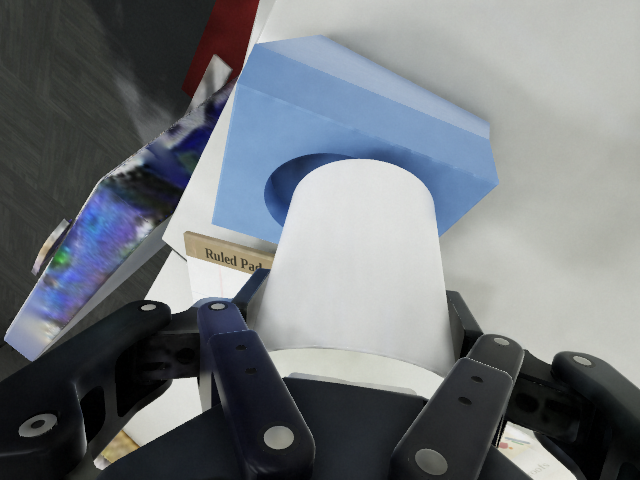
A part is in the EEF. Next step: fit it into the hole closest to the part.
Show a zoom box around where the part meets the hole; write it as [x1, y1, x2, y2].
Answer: [190, 30, 570, 410]
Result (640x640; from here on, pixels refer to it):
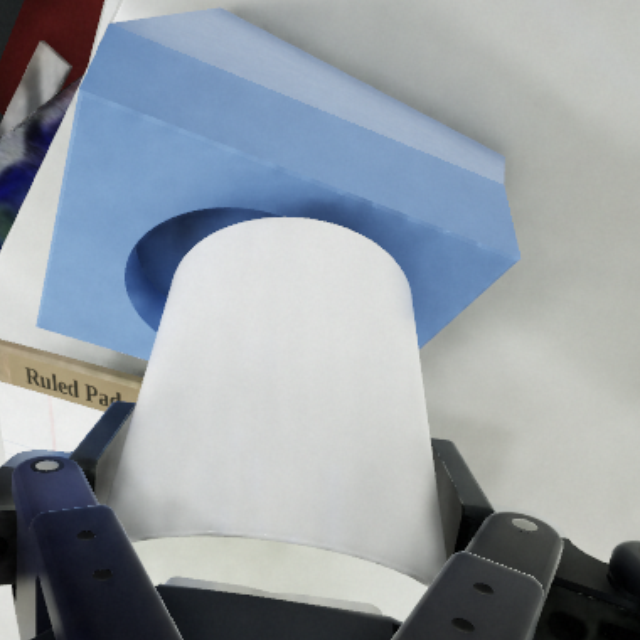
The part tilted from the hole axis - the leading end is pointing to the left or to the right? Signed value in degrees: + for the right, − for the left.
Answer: 1
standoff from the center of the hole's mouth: 10.5 mm
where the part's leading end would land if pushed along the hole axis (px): x=290, y=278
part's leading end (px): x=288, y=305
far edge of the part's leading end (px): x=277, y=372
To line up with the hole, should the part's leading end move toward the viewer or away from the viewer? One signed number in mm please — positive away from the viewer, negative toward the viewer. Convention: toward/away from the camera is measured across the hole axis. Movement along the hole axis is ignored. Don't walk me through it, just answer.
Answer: 10.2
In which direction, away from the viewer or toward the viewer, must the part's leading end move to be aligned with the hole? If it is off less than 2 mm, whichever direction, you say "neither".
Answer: away
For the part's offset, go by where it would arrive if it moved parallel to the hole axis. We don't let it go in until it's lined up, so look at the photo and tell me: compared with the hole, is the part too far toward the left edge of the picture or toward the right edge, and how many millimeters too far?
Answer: Toward the right edge, 14.9 mm
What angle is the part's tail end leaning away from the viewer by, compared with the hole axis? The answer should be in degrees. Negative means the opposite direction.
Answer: 0
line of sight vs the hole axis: 49°
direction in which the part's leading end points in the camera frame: [0.13, -0.80, 0.59]
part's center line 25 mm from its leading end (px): x=282, y=379
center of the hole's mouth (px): x=237, y=296
